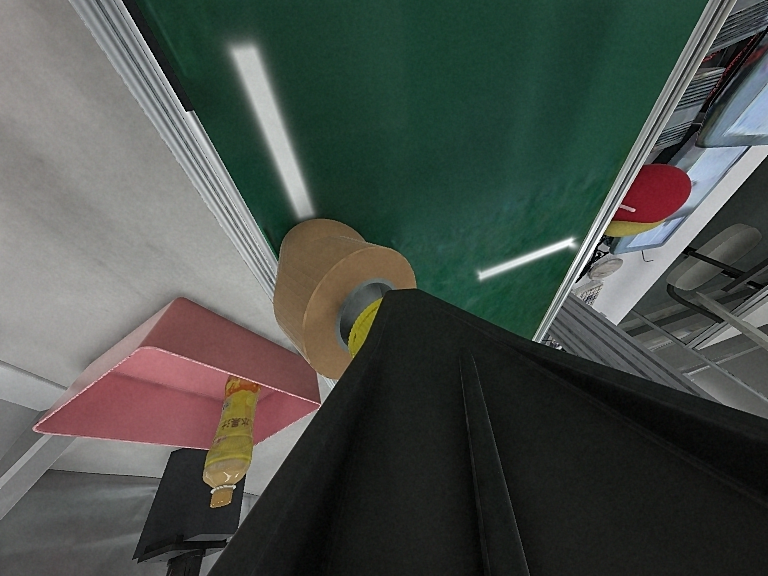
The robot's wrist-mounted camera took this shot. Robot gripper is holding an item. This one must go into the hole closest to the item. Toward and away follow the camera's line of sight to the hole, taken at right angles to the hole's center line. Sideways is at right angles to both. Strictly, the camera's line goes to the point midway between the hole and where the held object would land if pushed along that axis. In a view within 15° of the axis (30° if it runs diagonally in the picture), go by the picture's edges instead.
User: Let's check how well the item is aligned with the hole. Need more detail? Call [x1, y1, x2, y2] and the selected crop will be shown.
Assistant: [280, 260, 490, 470]
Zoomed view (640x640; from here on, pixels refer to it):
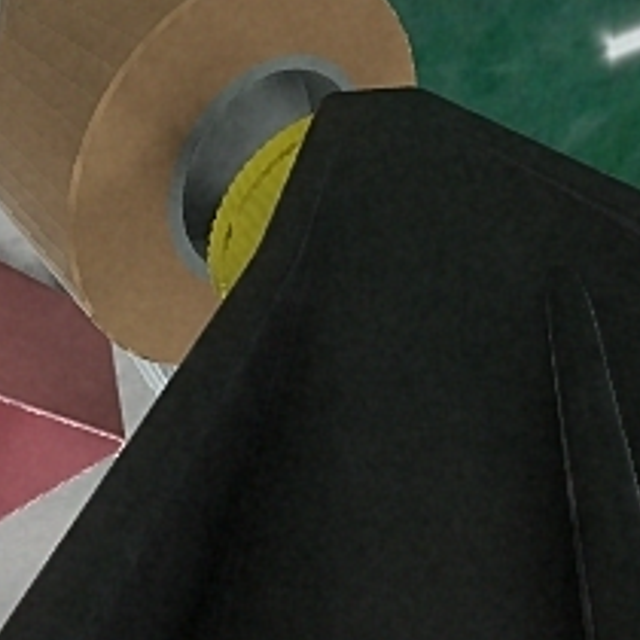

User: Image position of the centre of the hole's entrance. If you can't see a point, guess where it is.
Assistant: (277, 173)

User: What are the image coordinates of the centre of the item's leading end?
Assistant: (318, 218)

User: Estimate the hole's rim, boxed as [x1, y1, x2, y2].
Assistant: [182, 68, 355, 273]

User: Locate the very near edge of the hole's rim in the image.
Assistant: (207, 128)

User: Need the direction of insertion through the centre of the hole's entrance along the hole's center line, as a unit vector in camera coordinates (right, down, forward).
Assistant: [-0.66, -0.30, 0.69]

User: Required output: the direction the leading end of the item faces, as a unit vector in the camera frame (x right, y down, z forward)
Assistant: [-0.56, -0.37, 0.74]

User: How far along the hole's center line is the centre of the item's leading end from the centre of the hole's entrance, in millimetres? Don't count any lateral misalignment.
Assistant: 18 mm

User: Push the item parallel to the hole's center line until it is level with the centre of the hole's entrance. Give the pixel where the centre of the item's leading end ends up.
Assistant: (238, 166)

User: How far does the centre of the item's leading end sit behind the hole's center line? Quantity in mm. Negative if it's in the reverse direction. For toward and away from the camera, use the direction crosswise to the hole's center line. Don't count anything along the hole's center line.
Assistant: -8

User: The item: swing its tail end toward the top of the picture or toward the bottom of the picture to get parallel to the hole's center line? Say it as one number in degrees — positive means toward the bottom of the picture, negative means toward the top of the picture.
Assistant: -7

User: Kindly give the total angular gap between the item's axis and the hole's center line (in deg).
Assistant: 8°
